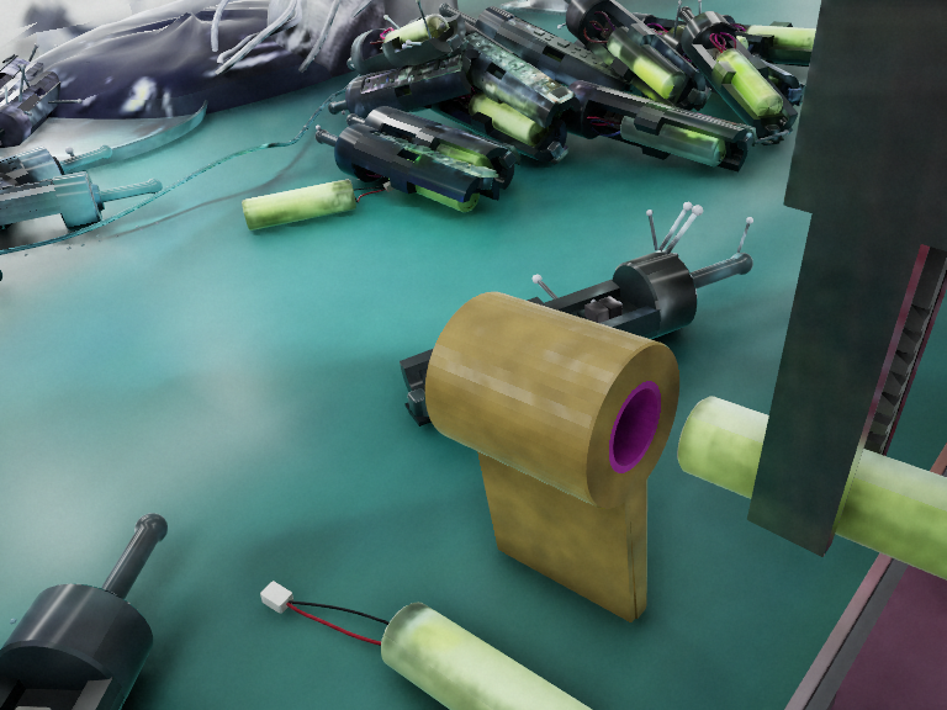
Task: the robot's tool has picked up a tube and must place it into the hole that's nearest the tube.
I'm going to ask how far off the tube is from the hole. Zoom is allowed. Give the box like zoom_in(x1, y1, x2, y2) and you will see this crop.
zoom_in(407, 170, 947, 710)
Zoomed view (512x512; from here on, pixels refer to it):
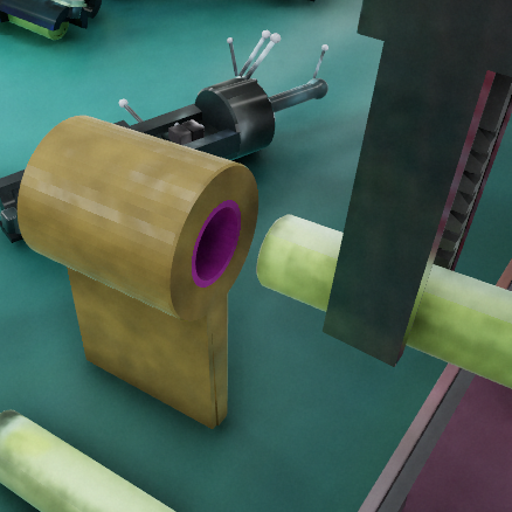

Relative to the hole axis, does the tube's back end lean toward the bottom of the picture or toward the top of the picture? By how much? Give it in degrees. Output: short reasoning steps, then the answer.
Leading end at (272, 248)
30 mm back along its center line: (434, 310)
If it were straight, that would be at (434, 309)
The difference has a component of 0.8 px toward the bottom of the picture
At about 5.97 px/mm, that's 0.8 / 5.97 = 0.1 mm
Its back end leans asin(0.1 / 30) = 0° that way
So: 0°

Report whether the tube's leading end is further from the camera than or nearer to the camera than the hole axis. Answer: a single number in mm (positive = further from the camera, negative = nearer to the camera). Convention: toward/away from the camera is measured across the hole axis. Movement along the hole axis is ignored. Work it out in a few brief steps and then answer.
Leading end at (272, 248), hole at (217, 244)
Gap along the axis ≈ 10.1 mm
Pushed straight in, it lands at (225, 231)
Its miss has a component of 3.6 px further from the camera
Scale that way ≈ 2.17 px/mm
Offset = 3.6 / 2.17 = 1.7 mm
So: 1.7

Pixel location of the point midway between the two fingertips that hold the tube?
(391, 297)

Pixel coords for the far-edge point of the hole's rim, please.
(232, 249)

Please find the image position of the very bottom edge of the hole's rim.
(203, 280)

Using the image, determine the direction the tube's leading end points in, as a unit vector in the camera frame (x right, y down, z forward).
[-0.75, -0.29, 0.59]

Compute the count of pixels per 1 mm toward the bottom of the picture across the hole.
5.1

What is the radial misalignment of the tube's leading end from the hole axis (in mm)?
3.4
